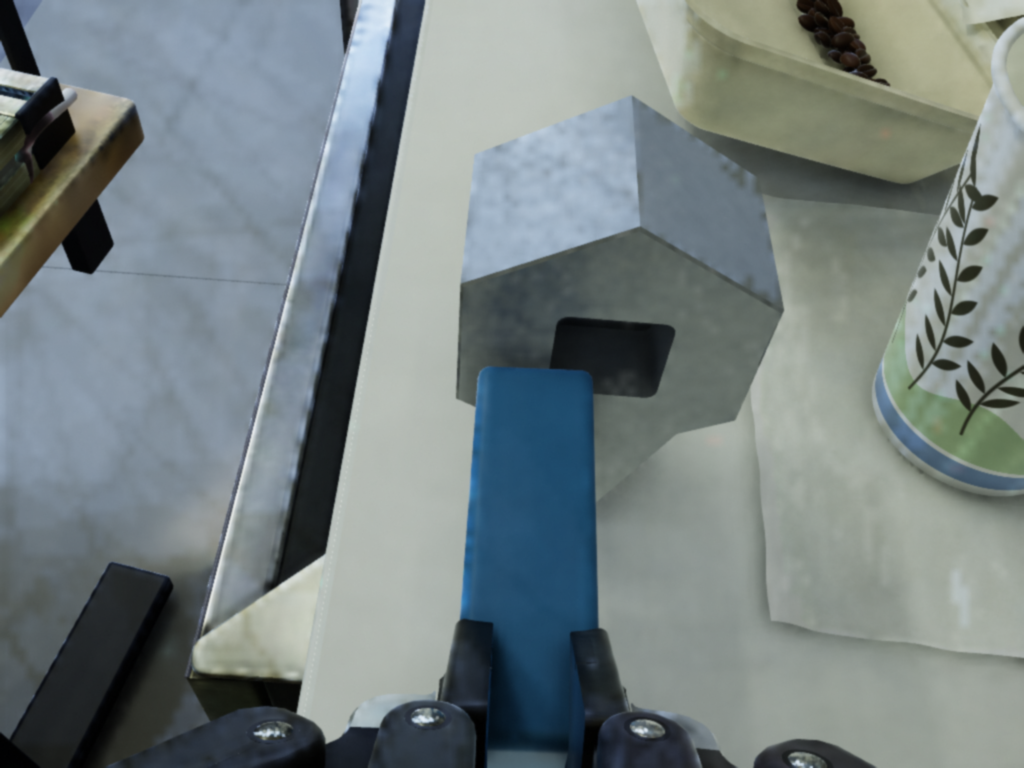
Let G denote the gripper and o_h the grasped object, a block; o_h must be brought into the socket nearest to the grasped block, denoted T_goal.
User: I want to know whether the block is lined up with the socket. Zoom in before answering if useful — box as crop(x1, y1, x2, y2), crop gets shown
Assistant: crop(240, 188, 820, 768)
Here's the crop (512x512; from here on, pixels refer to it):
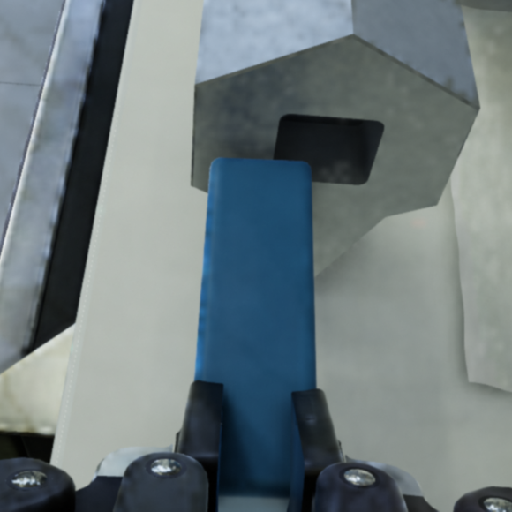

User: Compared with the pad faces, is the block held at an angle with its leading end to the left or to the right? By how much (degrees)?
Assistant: Left, 1°

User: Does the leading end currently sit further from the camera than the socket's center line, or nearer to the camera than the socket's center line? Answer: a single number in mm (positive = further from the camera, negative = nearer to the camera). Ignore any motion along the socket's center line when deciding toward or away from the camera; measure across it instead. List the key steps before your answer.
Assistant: Leading end at [259, 185], socket at [325, 151]
Gap along the axis ≈ 8.2 mm
Pushed straight in, it lands at [260, 160]
Its miss has a component of 9.1 px further from the camera
Scale that way ≈ 2.55 px/mm
Offset = 9.1 / 2.55 = 3.6 mm
Final answer: 3.6

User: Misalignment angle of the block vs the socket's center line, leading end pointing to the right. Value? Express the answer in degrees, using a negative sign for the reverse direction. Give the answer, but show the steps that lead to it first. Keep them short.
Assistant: Leading end at [259, 185]
50 mm back along its center line: [254, 375]
If it were straight, that would be at [252, 375]
The difference has a component of 1.8 px to the right
At about 4.78 px/mm, that's 1.8 / 4.78 = 0.4 mm
Its back end leans asin(0.4 / 50) = 0° that way
Final answer: 0

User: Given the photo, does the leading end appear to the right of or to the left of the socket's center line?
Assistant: Left

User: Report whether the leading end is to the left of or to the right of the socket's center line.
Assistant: Left

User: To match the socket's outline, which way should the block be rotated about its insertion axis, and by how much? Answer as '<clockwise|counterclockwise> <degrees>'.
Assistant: clockwise 3

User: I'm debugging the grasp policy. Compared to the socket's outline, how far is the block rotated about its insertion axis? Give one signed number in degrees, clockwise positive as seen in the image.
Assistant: -3°

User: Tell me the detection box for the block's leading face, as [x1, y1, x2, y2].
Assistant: [211, 153, 311, 215]

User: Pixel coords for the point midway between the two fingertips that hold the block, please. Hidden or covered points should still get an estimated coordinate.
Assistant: [252, 434]

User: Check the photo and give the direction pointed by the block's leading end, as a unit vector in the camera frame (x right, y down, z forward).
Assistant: [0.04, -0.78, 0.62]

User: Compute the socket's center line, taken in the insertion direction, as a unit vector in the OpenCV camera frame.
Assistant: [0.04, -0.78, 0.62]

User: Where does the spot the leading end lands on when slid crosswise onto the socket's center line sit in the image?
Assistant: [326, 177]
